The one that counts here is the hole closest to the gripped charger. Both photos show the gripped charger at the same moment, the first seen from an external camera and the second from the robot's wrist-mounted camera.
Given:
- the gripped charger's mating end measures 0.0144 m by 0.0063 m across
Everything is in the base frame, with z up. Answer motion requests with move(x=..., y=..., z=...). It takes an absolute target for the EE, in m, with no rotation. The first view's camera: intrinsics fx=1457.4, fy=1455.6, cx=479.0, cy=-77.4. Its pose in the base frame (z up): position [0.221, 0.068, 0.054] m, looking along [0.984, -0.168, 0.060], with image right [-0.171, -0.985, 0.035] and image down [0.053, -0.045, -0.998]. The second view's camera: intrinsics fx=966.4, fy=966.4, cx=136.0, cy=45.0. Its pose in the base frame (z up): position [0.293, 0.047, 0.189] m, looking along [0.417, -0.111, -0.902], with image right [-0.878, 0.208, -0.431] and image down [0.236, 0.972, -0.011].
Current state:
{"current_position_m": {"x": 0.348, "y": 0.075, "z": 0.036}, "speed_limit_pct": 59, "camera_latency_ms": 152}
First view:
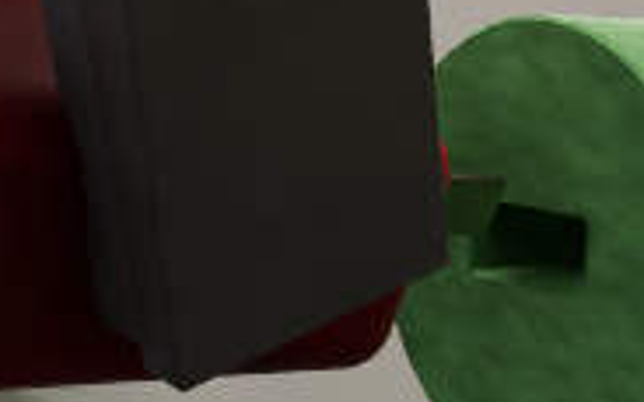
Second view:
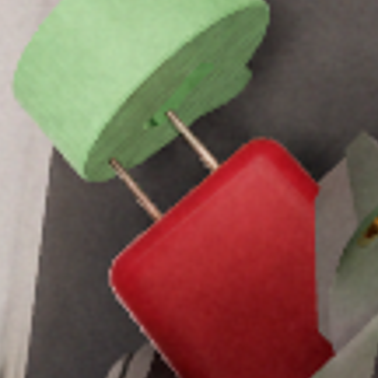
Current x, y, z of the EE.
{"x": 0.348, "y": 0.075, "z": 0.036}
